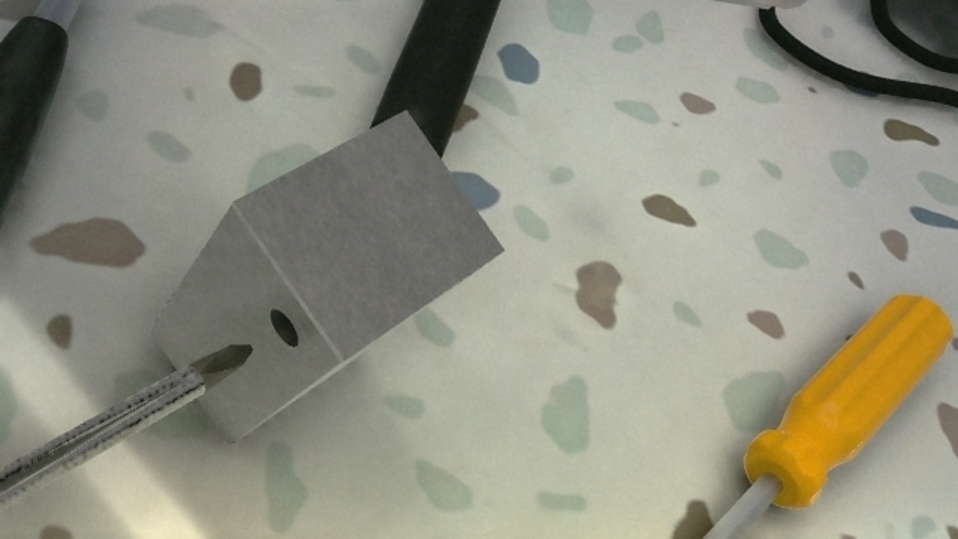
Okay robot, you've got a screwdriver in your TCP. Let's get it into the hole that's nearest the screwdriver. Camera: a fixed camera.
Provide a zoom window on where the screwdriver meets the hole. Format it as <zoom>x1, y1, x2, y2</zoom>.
<zoom>110, 220, 360, 470</zoom>
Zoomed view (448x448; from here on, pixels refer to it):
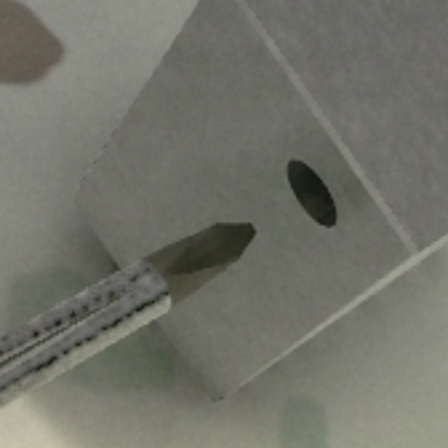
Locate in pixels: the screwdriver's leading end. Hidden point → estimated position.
(252, 229)
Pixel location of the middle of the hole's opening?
(311, 193)
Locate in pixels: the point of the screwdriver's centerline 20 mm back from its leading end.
(52, 343)
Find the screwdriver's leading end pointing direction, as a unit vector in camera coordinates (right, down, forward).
[0.62, -0.39, 0.68]
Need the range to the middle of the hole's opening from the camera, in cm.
15.2 cm
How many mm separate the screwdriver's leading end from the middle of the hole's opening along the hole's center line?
3 mm
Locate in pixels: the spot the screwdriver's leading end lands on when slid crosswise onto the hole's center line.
(279, 214)
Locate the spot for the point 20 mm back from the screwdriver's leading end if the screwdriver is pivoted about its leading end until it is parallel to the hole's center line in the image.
(48, 359)
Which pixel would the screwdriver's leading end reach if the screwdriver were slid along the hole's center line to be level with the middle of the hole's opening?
(283, 209)
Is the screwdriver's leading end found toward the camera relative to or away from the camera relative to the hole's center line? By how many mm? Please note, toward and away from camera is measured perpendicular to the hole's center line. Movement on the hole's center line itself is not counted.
Away, 7 mm
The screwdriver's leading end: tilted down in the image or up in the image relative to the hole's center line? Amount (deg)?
Down, 3°
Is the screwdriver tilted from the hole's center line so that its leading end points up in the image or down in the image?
Down
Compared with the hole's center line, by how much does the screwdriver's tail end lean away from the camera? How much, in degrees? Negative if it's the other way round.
-9
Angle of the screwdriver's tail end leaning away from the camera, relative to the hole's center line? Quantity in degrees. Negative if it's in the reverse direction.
-9
